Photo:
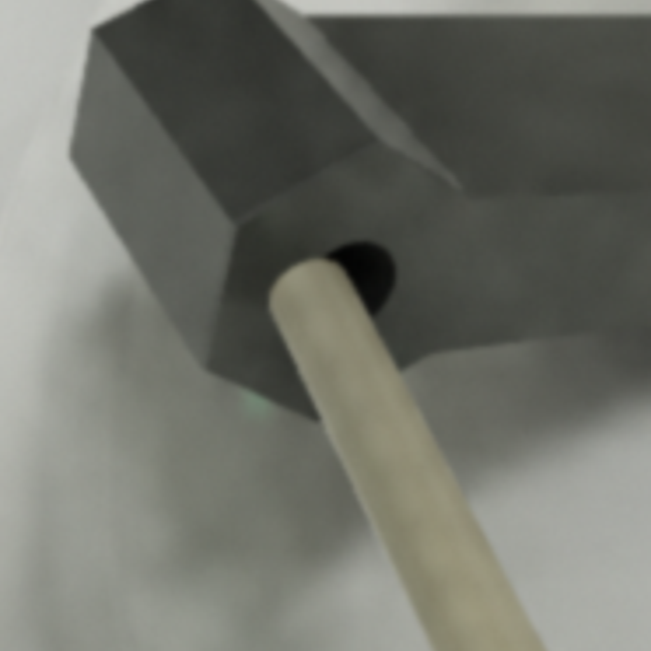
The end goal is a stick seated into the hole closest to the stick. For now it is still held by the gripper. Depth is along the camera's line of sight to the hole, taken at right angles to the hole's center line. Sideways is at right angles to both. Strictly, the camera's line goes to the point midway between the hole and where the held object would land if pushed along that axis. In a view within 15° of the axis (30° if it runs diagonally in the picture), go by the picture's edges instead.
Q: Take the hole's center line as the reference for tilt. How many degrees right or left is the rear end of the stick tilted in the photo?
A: 7° left.

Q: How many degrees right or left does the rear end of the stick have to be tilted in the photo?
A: 7° right.

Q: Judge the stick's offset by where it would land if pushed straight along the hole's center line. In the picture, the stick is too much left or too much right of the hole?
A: Too much left

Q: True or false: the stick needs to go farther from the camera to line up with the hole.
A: True
